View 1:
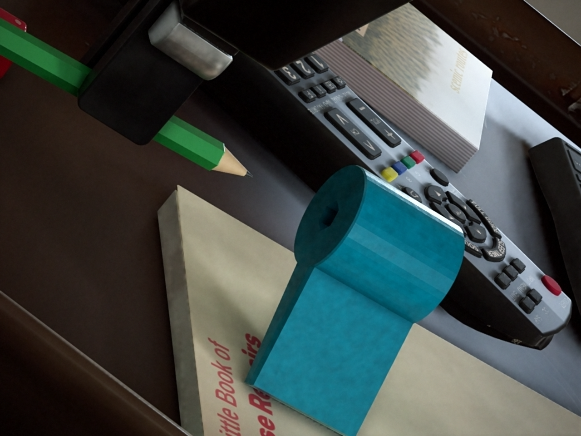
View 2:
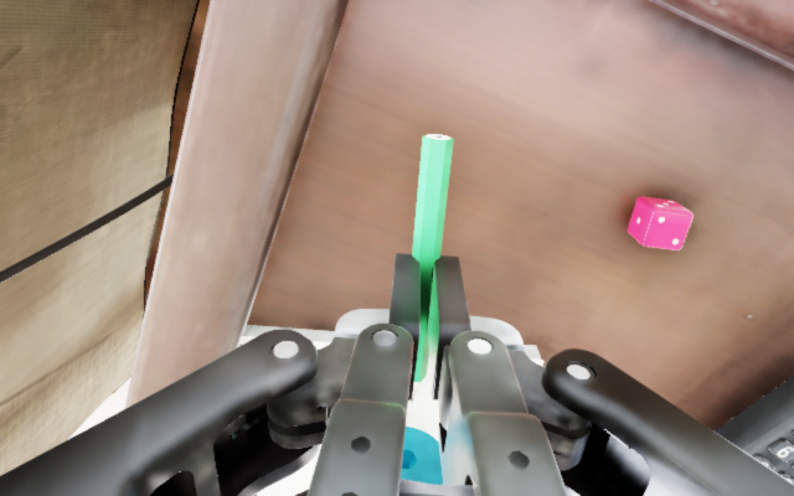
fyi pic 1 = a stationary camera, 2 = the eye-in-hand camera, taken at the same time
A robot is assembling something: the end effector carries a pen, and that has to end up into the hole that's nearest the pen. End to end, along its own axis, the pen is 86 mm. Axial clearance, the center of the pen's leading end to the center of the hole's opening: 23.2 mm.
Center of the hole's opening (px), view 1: (328, 215)
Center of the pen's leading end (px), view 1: (253, 177)
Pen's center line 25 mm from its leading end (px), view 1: (171, 131)
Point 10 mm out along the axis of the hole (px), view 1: (298, 197)
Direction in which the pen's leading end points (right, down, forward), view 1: [0.80, 0.45, 0.39]
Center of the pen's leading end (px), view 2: (411, 403)
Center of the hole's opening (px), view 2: (404, 459)
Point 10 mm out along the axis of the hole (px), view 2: (406, 437)
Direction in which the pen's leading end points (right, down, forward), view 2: [-0.07, 0.91, 0.40]
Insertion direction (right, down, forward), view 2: [-0.07, 0.91, 0.42]
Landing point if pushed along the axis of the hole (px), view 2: (405, 455)
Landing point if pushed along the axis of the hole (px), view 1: (324, 219)
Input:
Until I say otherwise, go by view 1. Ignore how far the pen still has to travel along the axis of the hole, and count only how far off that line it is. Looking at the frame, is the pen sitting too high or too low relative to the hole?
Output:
Too low
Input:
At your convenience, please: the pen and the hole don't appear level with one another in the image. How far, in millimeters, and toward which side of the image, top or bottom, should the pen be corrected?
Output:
Toward the top, 1.4 mm
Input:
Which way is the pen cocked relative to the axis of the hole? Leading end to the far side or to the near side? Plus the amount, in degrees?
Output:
0.1° to the near side
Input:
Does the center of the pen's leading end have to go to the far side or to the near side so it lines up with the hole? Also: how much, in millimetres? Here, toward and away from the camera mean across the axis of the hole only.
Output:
0.9 mm to the near side
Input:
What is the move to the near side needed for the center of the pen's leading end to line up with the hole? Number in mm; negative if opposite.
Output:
0.9
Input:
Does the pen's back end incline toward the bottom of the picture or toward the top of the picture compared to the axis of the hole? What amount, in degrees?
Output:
1.1° down
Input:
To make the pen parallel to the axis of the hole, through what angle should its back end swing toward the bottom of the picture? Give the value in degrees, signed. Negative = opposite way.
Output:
-1.1
